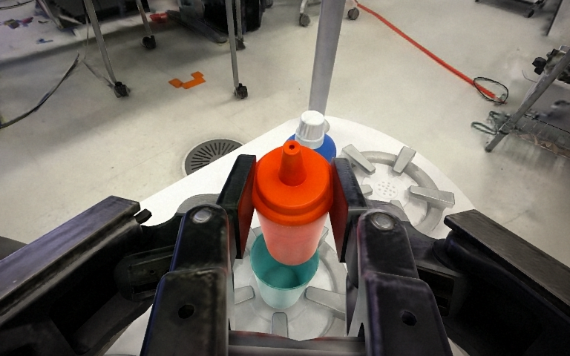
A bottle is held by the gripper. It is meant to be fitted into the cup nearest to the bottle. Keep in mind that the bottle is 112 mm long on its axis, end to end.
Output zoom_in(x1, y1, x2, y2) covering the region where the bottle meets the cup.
zoom_in(140, 10, 420, 290)
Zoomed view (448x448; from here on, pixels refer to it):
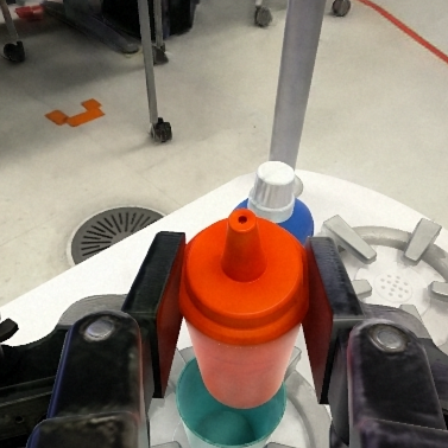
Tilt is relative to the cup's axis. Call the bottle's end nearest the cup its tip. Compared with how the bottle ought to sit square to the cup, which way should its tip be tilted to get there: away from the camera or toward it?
Toward it
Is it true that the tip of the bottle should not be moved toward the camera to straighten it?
No
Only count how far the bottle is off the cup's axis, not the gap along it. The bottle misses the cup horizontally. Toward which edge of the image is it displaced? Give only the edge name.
right
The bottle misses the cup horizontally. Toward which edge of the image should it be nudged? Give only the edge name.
left
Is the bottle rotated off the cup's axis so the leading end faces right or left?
Right
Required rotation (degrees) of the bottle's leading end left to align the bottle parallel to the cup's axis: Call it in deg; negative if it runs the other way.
2
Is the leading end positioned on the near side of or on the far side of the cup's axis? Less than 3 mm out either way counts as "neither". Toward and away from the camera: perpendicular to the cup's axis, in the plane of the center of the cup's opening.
Far side
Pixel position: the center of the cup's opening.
(231, 391)
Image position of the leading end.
(242, 366)
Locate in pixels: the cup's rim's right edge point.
(284, 399)
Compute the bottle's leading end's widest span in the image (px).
83 px
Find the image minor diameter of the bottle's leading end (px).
82 px
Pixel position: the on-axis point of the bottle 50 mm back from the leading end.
(243, 325)
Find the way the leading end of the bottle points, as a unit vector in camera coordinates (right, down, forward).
[0.02, 0.46, 0.89]
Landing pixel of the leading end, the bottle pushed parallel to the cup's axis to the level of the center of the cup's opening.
(240, 382)
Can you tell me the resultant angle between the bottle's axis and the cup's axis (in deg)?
13°
